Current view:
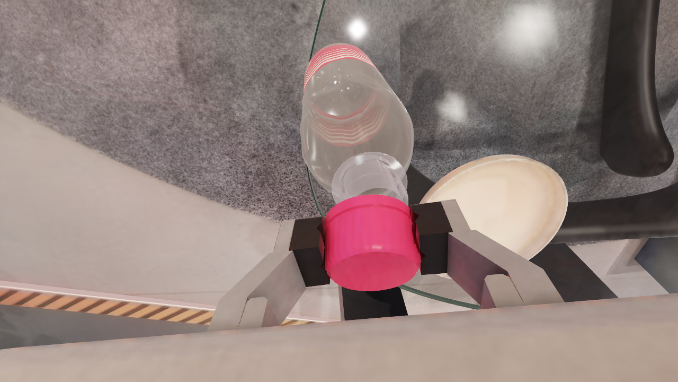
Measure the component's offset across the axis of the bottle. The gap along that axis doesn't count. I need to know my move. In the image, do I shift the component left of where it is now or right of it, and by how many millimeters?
Right of it, 3.9 mm

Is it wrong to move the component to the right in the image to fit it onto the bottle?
No

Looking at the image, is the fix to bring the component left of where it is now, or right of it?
The fix is to bring it right.

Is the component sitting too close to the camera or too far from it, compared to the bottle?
Too close

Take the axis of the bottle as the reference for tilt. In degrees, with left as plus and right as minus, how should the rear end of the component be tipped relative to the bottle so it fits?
-7°

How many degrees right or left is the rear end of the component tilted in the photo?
7° left.

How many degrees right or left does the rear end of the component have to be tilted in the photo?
7° right.

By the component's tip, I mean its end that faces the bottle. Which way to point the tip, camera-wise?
Away from the camera.
